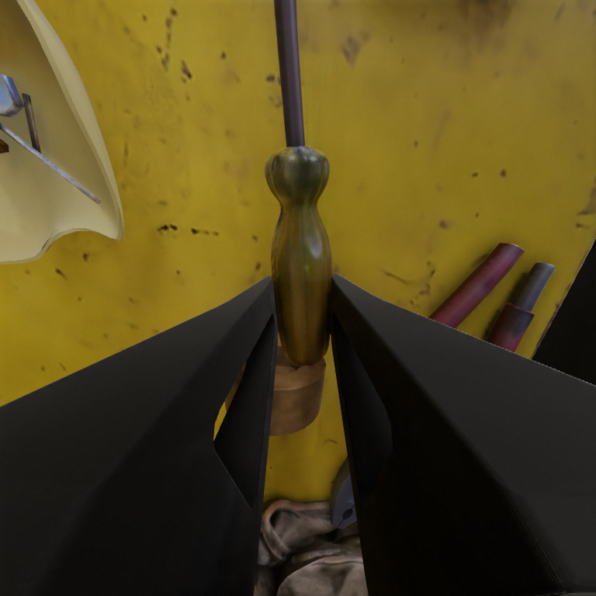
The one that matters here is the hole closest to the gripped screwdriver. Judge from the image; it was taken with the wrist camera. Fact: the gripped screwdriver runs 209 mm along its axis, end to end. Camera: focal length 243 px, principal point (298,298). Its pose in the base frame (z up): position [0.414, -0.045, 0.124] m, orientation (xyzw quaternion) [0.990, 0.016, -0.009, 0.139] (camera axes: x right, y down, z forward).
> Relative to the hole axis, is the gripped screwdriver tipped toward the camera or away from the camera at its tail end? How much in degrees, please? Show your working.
If it were straight, the gripped screwdriver would be seen about 61° from end-on
It's seen about 50° from end-on
Its tail end leans 61 - 50 = 11° toward the camera, so its leading end points away from the camera
Final answer: Toward, 11°
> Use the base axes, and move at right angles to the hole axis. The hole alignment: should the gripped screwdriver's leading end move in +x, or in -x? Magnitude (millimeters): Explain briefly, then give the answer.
Move right ≈ -11.9 mm, along [1.00, -0.06, 0.00]
Move away from the camera ≈ 1.9 mm, along [0.00, 0.00, -1.00]
x: -11.9 × 1.0 + 1.9 × 0.0 = -11.9 mm
Final answer: -x, 11.9 mm
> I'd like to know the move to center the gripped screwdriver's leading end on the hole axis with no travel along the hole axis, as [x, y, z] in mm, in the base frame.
[-11.9, 0.7, -1.9]
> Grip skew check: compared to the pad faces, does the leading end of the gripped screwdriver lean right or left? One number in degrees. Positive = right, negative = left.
1
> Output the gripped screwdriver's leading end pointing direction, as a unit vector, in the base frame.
[0.09, -0.98, -0.18]
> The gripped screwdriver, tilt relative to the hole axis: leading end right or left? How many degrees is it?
Right, 9°
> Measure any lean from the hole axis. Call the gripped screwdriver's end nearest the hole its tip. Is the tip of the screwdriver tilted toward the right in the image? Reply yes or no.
yes
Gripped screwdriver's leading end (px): (306,357)
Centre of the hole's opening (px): (276,357)
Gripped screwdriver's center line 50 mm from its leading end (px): (297,230)
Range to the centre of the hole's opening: 10.3 cm
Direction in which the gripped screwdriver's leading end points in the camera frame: [0.07, 0.90, 0.44]
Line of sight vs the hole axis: 60°
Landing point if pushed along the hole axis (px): (305,362)
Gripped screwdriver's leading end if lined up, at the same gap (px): (277,352)
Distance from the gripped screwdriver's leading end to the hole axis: 12.1 mm
